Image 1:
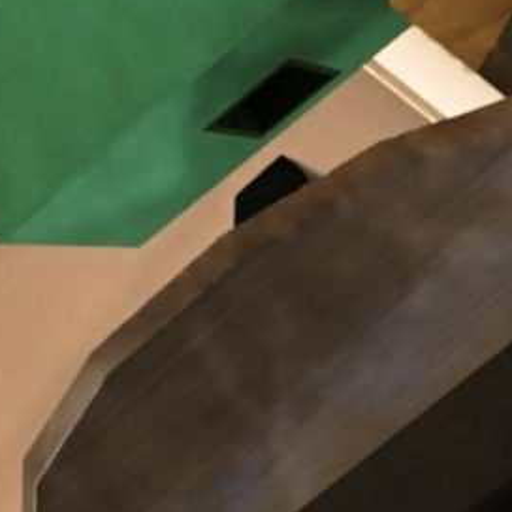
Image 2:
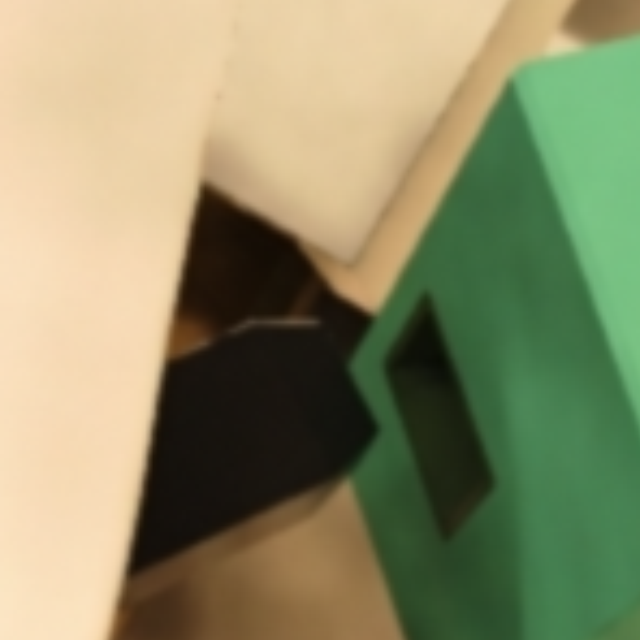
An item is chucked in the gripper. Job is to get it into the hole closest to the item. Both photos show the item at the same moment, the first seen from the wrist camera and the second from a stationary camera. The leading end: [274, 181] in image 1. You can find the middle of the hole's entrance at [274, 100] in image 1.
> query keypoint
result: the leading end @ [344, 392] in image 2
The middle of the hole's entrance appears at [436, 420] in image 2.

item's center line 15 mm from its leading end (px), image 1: [341, 288]
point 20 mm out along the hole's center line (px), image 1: [370, 254]
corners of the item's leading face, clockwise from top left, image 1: [225, 197], [280, 148], [320, 165], [267, 212]
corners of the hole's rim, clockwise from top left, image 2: [428, 307], [487, 474], [443, 526], [389, 371]
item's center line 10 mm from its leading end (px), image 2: [190, 466]
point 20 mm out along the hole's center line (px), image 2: [122, 504]
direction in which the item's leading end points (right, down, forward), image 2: [0.89, -0.44, 0.14]
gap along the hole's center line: 7 mm
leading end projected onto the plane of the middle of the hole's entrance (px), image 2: [449, 364]
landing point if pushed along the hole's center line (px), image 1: [244, 132]
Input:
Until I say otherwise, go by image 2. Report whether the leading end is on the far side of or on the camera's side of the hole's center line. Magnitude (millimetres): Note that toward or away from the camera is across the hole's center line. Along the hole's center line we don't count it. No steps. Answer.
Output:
5 mm to the camera's side
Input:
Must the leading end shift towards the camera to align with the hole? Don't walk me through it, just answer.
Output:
no
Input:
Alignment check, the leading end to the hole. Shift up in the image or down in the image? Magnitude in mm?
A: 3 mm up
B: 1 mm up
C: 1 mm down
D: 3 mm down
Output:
D
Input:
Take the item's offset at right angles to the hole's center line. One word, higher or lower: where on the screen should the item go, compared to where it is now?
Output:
lower
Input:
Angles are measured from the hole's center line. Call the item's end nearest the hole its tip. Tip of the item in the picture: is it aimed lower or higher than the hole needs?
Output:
higher
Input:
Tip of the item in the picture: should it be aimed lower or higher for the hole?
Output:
lower
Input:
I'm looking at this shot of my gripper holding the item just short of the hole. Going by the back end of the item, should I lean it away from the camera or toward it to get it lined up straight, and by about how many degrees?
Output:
Toward the camera, 2°
